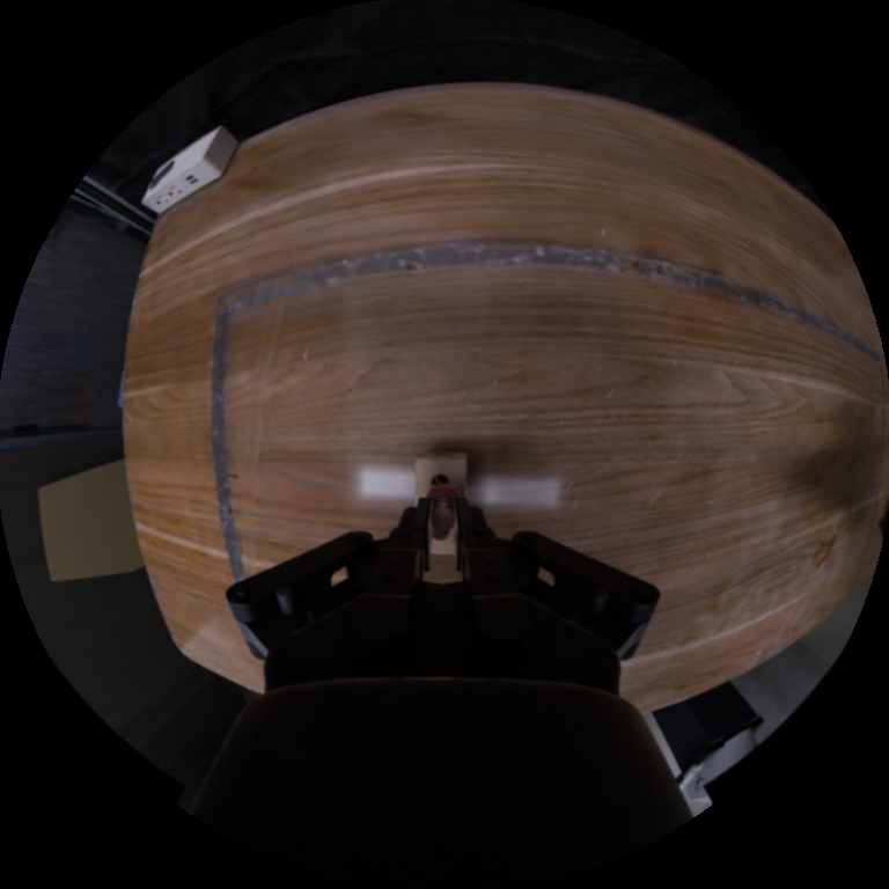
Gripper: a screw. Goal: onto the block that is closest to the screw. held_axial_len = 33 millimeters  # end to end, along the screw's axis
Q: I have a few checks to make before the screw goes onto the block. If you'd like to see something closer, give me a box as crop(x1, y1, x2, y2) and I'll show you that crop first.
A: crop(360, 420, 540, 600)
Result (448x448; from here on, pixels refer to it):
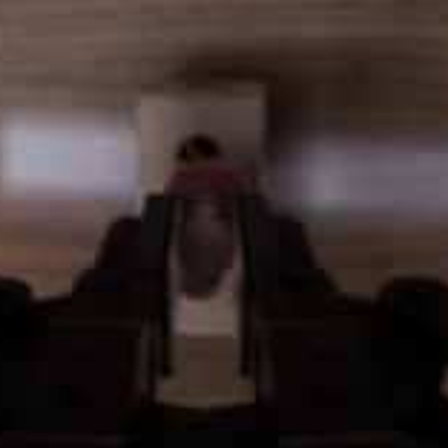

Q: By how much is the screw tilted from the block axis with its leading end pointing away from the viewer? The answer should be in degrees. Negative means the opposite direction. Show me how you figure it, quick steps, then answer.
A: If it were straight, the screw would be seen about 17° from end-on
It's seen about 14° from end-on
Its tail end leans 17 - 14 = 3° toward the viewer, so its leading end points away from the viewer
Answer: 3

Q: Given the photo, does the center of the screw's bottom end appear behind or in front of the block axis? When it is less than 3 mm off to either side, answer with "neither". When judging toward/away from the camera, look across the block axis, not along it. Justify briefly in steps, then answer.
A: Leading end at (206, 208), block at (198, 220)
Gap along the axis ≈ 2.9 mm
Pushed straight on, it lands at (207, 205)
Its miss has a component of 17.6 px toward the viewer
Scale that way ≈ 4.0 px/mm
Offset = 17.6 / 4.0 = 4.4 mm
Answer: In front
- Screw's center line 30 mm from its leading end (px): (206, 245)
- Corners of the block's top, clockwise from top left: (135, 93), (262, 94), (258, 338), (140, 333)
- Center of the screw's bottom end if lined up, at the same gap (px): (197, 224)
